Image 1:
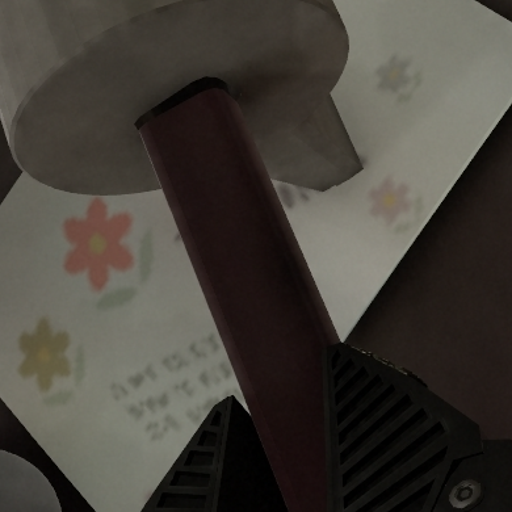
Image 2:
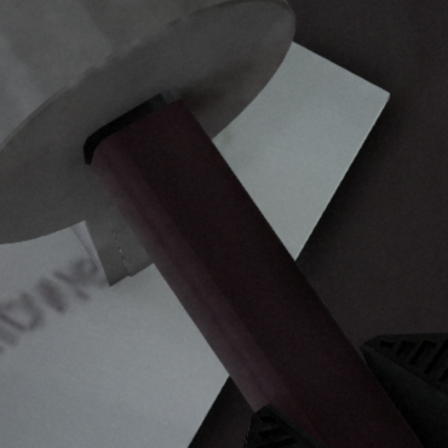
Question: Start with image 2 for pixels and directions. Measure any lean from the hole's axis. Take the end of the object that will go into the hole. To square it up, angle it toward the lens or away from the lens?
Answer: Away from the lens
